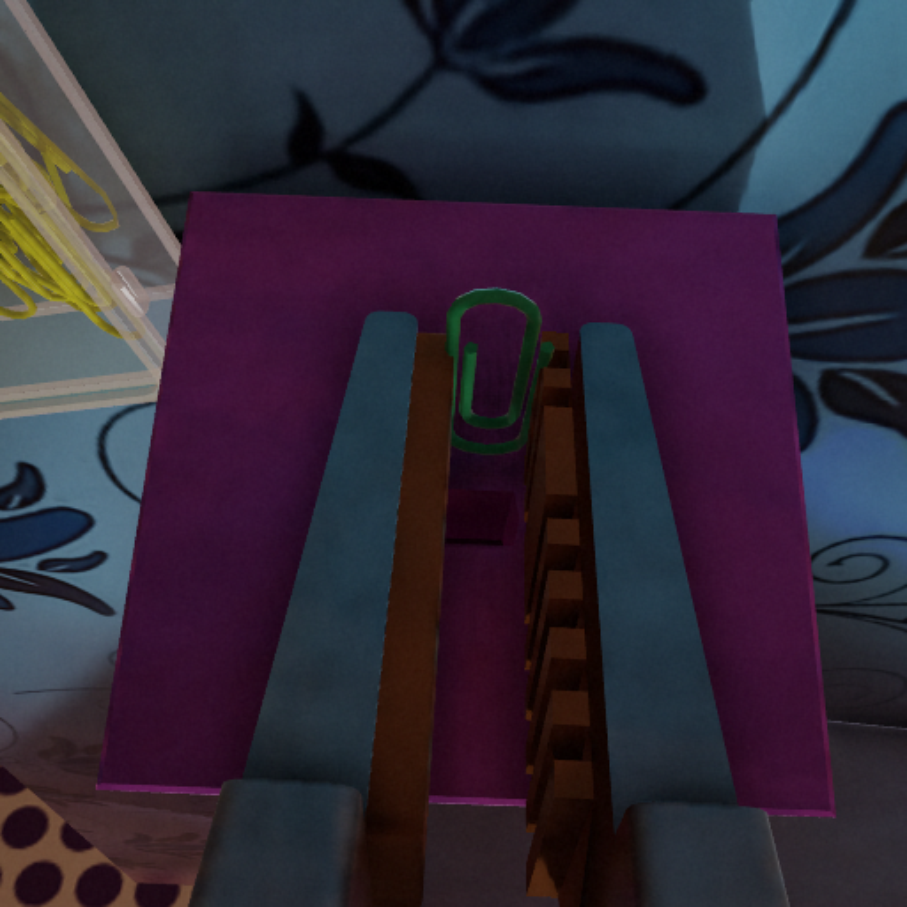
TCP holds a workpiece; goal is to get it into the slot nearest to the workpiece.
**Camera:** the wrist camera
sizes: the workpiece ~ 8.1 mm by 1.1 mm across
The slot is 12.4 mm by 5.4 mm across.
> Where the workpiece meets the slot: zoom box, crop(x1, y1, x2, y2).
crop(300, 280, 680, 660)
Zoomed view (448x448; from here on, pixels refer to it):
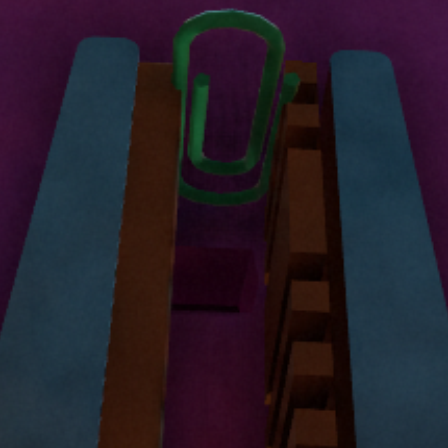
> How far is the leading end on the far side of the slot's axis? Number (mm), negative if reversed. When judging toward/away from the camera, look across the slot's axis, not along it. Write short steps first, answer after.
Leading end at [216, 201], slot at [182, 277]
Gap along the axis ≈ 1.4 mm
Pushed straight in, it lands at [216, 207]
Its miss has a component of 73.7 px farther from the camera
Scale that way ≈ 11.63 px/mm
Offset = 73.7 / 11.63 = 6.3 mm
=> 6.3
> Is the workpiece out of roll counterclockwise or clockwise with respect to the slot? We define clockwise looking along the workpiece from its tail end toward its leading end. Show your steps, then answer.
Across its leading end, its midline runs from [180, 198] to [253, 204]
Matched to the slot, that would run from [180, 199] to [253, 202]
So it's rolled about 2° clockwise
=> Clockwise
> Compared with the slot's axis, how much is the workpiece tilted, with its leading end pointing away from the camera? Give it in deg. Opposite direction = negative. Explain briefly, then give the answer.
If it were straight, the workpiece would be seen about 21° from end-on
It's seen about 21° from end-on
Its tail end leans 21 - 21 = 0°
=> 0
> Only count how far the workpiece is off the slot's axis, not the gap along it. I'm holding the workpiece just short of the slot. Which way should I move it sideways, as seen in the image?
Left.
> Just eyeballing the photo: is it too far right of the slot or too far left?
It's too far right.
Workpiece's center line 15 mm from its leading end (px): [228, 122]
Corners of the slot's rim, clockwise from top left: [107, 243], [259, 249], [258, 313], [103, 307]
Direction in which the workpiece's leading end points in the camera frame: [-0.03, 0.36, 0.93]
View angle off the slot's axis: 17 degrees
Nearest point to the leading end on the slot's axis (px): [182, 273]
